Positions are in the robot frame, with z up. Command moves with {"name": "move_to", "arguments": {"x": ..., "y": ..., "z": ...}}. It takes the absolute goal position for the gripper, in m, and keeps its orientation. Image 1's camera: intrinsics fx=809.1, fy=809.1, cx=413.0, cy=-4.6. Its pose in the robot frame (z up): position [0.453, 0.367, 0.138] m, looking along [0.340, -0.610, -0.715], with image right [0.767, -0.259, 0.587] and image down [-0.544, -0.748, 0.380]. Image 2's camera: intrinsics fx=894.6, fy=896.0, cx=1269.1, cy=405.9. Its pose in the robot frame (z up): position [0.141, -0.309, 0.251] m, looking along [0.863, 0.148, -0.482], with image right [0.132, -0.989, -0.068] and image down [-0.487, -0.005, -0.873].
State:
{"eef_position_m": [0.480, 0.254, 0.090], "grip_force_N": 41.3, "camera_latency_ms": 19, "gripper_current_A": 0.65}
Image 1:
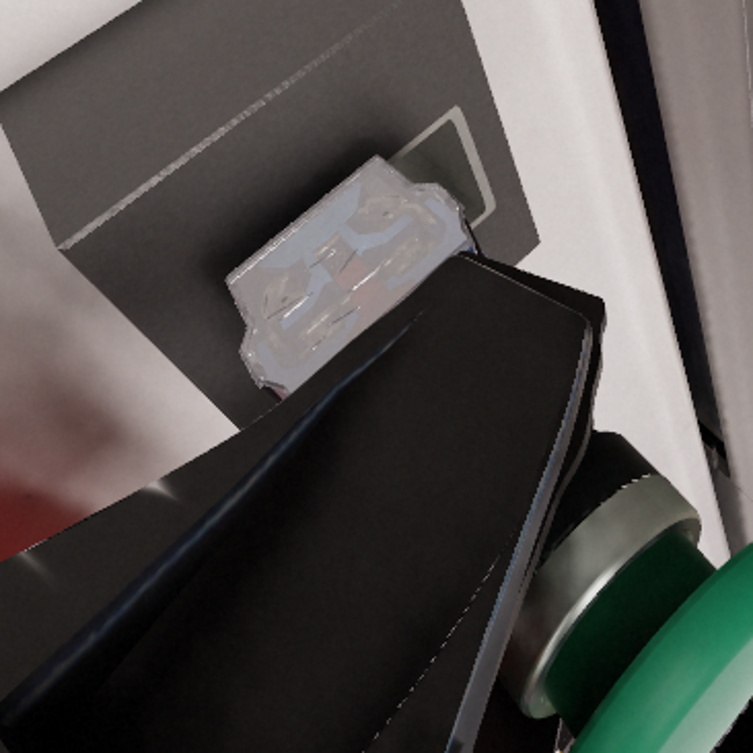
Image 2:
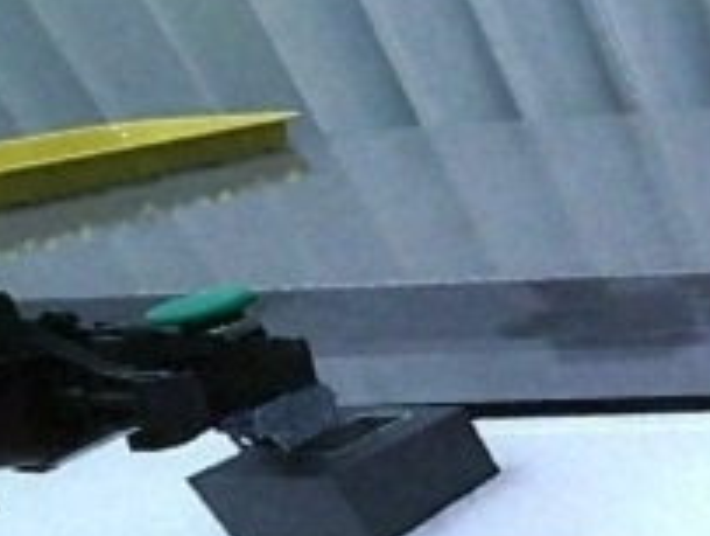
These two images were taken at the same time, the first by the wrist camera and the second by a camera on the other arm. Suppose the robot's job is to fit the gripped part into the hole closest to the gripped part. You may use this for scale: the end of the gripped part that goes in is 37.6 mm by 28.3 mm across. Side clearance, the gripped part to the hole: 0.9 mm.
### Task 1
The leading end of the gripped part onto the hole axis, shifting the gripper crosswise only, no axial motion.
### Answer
{"name": "move_to", "arguments": {"x": 0.493, "y": 0.241, "z": 0.090}}

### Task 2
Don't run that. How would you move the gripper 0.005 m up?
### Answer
{"name": "move_to", "arguments": {"x": 0.480, "y": 0.254, "z": 0.095}}
